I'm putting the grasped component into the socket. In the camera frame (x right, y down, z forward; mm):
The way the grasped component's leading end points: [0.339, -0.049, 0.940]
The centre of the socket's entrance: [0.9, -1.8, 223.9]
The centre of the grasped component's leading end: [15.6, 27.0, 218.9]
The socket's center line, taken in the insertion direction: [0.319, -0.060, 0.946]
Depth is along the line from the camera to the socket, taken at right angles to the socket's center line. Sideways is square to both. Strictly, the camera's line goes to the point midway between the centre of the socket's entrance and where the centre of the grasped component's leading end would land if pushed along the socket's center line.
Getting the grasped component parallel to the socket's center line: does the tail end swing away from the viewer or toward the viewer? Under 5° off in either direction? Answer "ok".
ok
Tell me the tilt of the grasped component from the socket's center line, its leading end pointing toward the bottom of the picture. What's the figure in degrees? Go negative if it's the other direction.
1.0
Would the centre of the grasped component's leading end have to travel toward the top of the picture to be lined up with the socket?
Yes
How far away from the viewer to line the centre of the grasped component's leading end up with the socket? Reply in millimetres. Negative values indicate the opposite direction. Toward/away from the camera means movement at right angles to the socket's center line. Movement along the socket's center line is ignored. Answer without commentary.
3.6
